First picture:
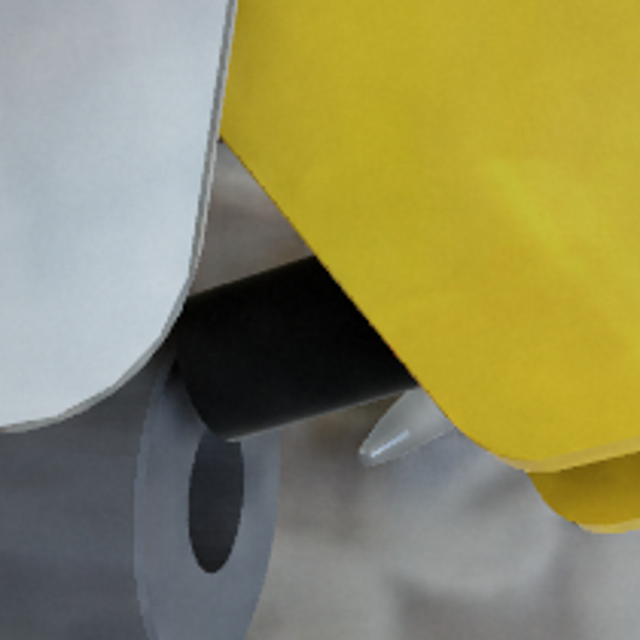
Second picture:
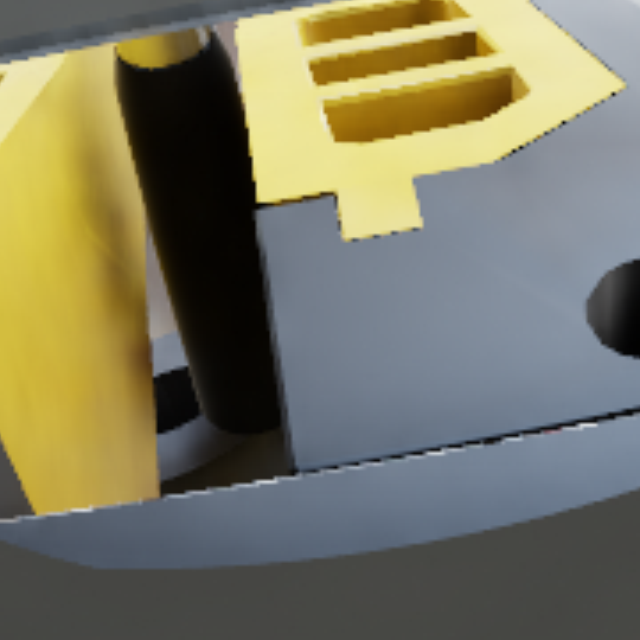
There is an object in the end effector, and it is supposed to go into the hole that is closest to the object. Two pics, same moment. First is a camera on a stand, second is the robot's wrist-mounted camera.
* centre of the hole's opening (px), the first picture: (217, 495)
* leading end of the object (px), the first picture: (215, 367)
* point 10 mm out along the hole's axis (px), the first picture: (346, 505)
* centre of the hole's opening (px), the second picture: (166, 400)
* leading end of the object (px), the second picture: (252, 392)
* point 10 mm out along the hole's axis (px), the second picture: (127, 317)
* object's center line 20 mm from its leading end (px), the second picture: (211, 231)
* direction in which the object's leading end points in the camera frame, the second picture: [0.15, 0.76, 0.63]
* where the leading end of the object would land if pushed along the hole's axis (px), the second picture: (260, 410)
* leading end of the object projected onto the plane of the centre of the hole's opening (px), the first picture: (186, 366)
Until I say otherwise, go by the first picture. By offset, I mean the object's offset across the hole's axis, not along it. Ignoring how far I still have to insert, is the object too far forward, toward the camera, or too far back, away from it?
It's too far forward.
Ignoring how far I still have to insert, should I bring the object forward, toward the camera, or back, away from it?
I should bring it back.
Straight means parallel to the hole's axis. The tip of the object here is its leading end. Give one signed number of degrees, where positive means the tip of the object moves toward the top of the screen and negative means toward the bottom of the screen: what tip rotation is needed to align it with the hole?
17
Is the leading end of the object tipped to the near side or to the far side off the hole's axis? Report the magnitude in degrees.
6° to the far side
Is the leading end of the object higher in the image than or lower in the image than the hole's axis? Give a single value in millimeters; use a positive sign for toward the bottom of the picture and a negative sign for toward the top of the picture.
-9.2
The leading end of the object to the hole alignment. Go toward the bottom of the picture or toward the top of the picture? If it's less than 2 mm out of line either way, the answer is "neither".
down
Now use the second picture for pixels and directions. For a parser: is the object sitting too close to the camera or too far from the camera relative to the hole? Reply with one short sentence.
It is too close to the camera.
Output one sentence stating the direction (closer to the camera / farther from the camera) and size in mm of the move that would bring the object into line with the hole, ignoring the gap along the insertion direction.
Move it 9.3 mm farther from the camera.
